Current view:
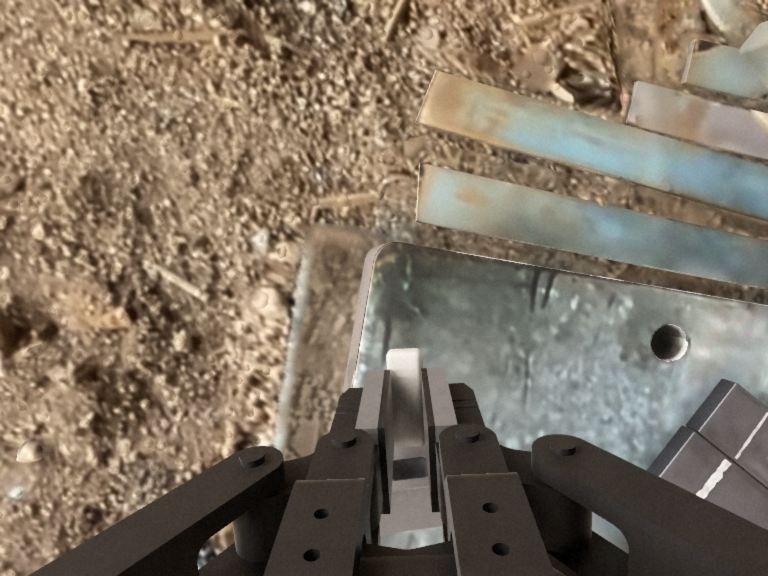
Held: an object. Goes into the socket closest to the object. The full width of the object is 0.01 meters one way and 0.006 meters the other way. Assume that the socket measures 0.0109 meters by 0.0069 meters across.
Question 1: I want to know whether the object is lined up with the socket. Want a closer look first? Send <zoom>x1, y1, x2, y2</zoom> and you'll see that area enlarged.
<zoom>280, 310, 510, 540</zoom>
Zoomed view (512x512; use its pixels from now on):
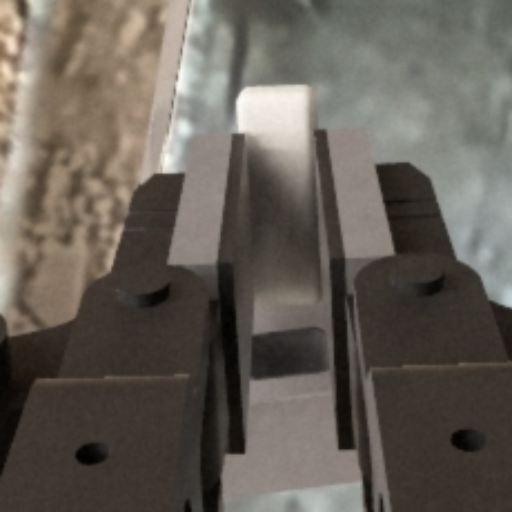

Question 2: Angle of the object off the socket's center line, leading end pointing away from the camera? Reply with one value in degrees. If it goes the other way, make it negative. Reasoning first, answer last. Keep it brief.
If it were straight, the object would be seen about 41° from end-on
It's seen about 69° from end-on
Its back end leans 69 - 41 = 28° farther from the camera, so its leading end points closer to the camera
Answer: -28

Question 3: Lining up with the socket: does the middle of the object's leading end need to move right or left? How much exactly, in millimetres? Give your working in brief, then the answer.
Leading end at [287, 299], socket at [285, 353]
Gap along the axis ≈ 7.6 mm
Pushed straight in, it lands at [289, 338]
Its miss has a component of 4.8 px right
Scale that way ≈ 7.52 px/mm
Offset = 4.8 / 7.52 = 0.6 mm
Answer: 0.6 mm left

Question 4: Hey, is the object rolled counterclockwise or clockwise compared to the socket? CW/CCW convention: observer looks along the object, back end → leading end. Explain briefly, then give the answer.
Across its leading end, its midline runs from [249, 299] to [326, 299]
Matched to the socket, that would run from [249, 302] to [325, 296]
So it's rolled about 12° clockwise
Answer: Clockwise

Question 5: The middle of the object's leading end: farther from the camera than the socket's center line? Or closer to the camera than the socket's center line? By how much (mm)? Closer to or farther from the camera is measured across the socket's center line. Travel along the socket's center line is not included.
2.4 mm farther

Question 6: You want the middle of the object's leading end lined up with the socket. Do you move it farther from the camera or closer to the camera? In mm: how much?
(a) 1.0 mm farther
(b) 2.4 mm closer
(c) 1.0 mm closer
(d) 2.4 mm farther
b

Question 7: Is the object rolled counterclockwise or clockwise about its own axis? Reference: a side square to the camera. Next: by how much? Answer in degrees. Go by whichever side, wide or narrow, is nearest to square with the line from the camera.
7° clockwise
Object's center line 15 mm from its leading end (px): [281, 187]
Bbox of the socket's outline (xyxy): [242, 327, 330, 379]
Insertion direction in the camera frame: [0.06, 0.84, 0.54]
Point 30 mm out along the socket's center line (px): [276, 185]
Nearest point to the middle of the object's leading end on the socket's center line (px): [283, 314]
